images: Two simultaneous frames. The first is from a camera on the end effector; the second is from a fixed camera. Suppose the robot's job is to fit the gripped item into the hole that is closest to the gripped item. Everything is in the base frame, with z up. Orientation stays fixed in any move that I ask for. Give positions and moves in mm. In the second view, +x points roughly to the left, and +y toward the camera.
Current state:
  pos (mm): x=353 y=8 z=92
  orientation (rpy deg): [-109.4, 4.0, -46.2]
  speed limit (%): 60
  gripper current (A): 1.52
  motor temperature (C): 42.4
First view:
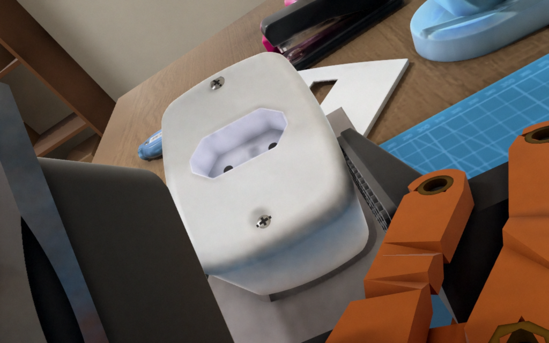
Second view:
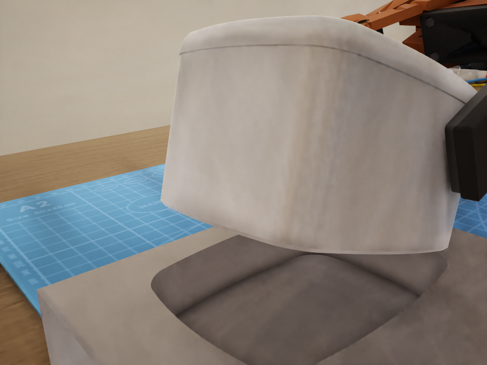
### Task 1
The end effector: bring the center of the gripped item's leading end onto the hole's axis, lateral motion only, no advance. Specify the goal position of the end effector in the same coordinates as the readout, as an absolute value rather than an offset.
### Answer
x=354 y=9 z=92
